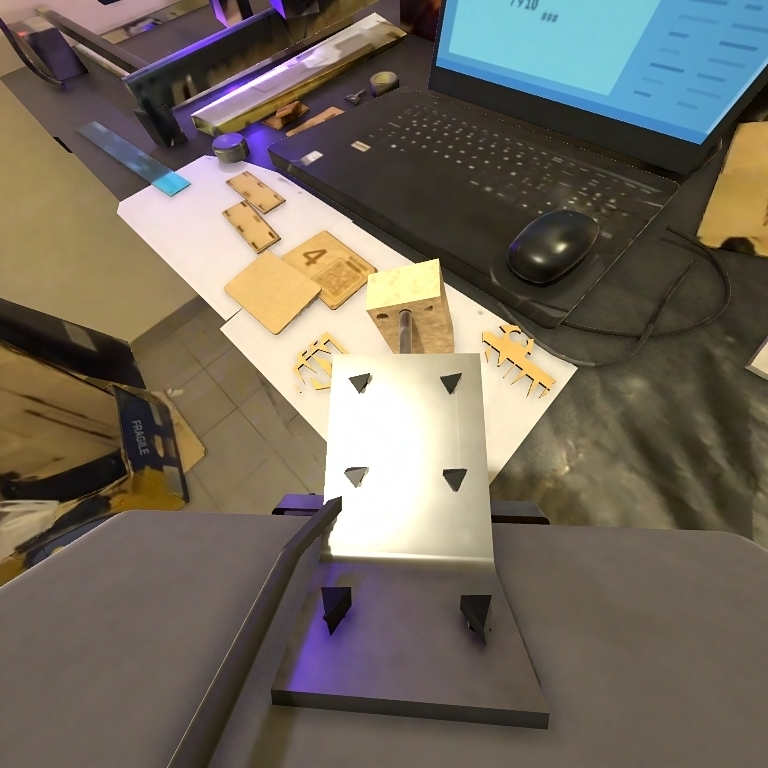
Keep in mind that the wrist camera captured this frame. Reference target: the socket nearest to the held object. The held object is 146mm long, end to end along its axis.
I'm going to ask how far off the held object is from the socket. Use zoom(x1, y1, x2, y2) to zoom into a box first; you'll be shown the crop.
zoom(360, 260, 460, 360)
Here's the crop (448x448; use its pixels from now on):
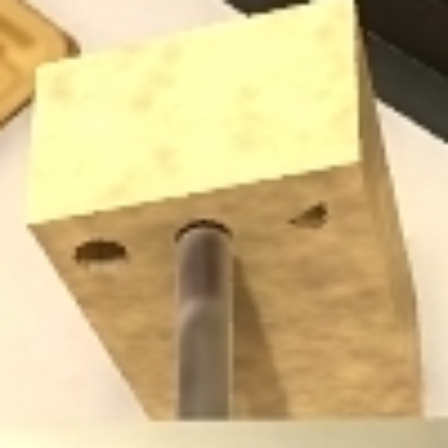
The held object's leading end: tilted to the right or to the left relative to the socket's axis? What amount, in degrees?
1° left
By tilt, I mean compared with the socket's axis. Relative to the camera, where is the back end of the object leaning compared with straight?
Toward the camera
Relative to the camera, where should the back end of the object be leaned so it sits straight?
Away from the camera
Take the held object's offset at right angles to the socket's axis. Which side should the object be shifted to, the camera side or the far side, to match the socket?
The far side, 1.9 mm.
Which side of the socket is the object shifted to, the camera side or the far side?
The camera side, 1.9 mm.
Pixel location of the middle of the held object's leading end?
[203, 245]
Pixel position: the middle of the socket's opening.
[204, 238]
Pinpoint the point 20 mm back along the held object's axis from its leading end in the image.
[204, 346]
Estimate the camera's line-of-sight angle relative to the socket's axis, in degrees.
53
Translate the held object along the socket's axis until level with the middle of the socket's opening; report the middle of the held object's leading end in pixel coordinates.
[204, 230]
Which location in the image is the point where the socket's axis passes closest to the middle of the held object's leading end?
[204, 253]
